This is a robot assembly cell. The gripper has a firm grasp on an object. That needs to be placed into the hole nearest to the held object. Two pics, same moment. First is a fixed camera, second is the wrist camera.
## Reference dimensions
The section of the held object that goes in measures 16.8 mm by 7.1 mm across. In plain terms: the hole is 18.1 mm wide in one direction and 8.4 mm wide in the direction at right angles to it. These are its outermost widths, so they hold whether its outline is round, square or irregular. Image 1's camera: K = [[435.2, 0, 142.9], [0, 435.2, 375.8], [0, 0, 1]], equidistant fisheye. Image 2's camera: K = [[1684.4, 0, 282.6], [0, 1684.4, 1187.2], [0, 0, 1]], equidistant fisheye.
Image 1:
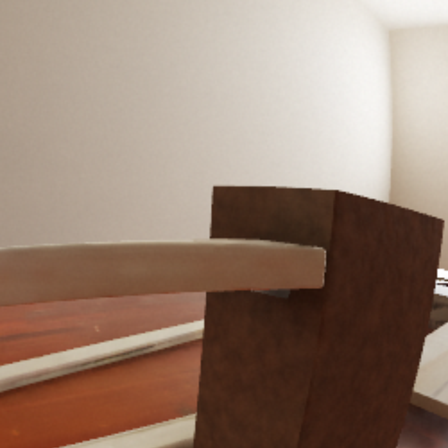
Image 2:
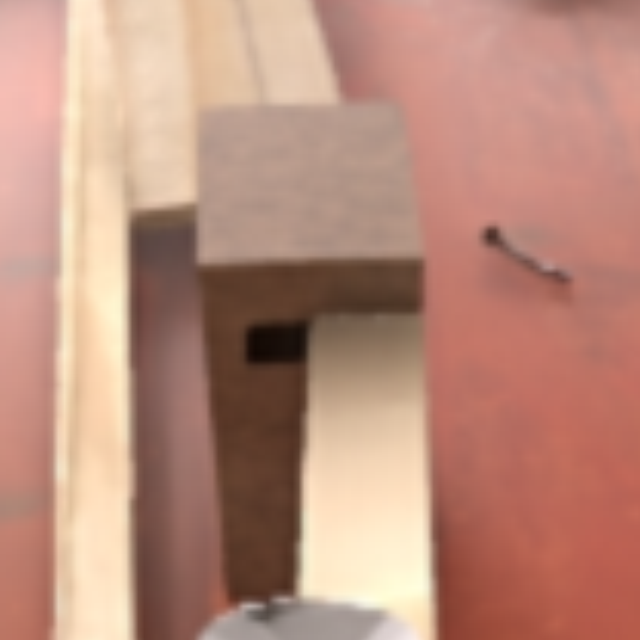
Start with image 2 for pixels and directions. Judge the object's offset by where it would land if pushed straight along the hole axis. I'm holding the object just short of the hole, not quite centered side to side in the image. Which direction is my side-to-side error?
Rightward.

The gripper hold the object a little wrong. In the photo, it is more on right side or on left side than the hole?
Right side

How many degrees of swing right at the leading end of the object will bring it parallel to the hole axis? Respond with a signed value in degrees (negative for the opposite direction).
-4

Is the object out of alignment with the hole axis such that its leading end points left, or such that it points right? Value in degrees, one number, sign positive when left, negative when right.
-4

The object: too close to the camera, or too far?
Too close

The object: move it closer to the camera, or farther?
Farther

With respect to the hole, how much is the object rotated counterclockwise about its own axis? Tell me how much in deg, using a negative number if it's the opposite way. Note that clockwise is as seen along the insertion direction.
2
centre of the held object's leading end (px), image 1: x=291, y=262
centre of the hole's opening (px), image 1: x=256, y=270
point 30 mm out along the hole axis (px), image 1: x=105, y=276
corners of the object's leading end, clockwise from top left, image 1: x=261, y=239, x=328, y=248, x=325, y=289, x=259, y=274
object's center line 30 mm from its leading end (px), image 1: x=125, y=262
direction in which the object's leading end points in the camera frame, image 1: [0.91, -0.13, 0.40]
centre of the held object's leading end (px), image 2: x=367, y=327
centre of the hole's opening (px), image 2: x=307, y=342
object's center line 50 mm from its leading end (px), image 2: x=366, y=575
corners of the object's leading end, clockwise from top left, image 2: x=310, y=312, x=423, y=311, x=423, y=343, x=312, y=344
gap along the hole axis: 0.3 mm
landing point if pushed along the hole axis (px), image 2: x=367, y=326
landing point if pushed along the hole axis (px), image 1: x=292, y=262

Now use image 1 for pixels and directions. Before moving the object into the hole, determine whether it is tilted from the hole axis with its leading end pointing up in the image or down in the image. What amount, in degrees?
down, 1°

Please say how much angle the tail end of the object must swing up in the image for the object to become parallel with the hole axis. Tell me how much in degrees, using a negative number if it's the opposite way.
-1
